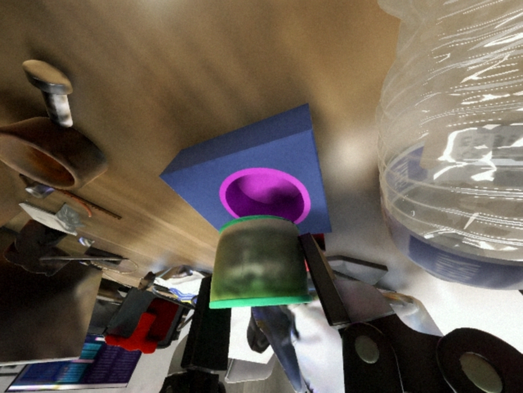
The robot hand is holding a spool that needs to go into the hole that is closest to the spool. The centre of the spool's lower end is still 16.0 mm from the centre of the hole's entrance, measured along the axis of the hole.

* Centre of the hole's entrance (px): [264, 205]
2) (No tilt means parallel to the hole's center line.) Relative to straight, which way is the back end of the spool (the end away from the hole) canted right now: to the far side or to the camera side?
Far side
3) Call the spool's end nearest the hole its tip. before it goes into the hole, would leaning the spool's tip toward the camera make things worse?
yes
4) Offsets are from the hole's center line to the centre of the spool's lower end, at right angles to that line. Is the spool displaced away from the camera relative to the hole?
Yes
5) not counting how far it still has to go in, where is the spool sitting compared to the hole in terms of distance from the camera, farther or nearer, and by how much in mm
farther, 9 mm
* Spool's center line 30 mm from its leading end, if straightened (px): [251, 289]
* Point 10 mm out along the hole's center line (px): [262, 218]
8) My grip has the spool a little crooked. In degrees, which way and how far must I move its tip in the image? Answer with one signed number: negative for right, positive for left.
-11°
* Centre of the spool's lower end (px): [260, 234]
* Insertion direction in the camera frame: [0.14, -0.74, 0.66]
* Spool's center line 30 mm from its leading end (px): [262, 290]
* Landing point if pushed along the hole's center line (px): [263, 213]
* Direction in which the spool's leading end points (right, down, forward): [-0.04, -0.81, 0.59]
